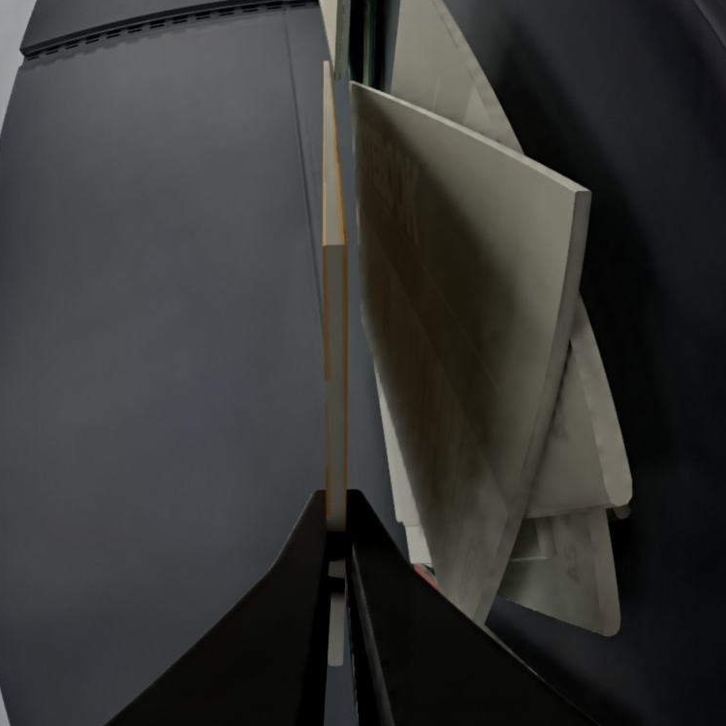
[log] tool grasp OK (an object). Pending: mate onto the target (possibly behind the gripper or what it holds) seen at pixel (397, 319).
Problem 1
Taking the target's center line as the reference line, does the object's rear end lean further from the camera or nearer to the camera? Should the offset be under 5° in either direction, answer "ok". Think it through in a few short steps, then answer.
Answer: If it were straight, the object would be seen about 86° from end-on
It's seen about 89° from end-on
Its rear end leans 89 - 86 = 3° further from the camera, so its leading end points nearer to the camera
Final answer: ok
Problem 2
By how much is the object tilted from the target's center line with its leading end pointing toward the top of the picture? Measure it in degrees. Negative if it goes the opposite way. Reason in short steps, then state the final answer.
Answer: Leading end at [336, 298]
10 mm back along its center line: [307, 298]
If it were straight, that would be at [307, 301]
The difference has a component of 2.8 px toward the top of the picture
At about 2.94 px/mm, that's 2.8 / 2.94 = 1.0 mm
Its rear end leans asin(1.0 / 10) = 6° that way, so its leading end points toward the bottom of the picture
Final answer: -6
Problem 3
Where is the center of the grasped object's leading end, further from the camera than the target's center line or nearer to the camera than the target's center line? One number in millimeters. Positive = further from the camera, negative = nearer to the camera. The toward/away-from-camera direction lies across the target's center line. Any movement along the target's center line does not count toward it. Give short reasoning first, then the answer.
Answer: Leading end at [336, 298], target at [397, 319]
Gap along the axis ≈ 21.1 mm
Pushed straight on, it lands at [397, 291]
Its miss has a component of 3.3 px nearer to the camera
Scale that way ≈ 0.53 px/mm
Offset = 3.3 / 0.53 = 6.2 mm
Final answer: -6.2
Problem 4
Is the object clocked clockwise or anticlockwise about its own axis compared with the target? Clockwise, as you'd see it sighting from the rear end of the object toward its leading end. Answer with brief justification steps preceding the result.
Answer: Across its leading end, its midline runs from [332, 91] to [338, 435]
Matched to the target, that would run from [332, 89] to [338, 444]
So it's rolled about 4° clockwise
Final answer: clockwise
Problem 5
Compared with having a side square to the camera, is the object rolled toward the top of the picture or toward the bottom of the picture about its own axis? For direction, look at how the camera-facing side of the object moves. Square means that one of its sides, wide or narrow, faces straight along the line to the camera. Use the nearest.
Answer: down
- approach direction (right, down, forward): [0.99, -0.12, 0.03]
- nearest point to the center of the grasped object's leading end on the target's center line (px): [338, 326]
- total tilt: 6°
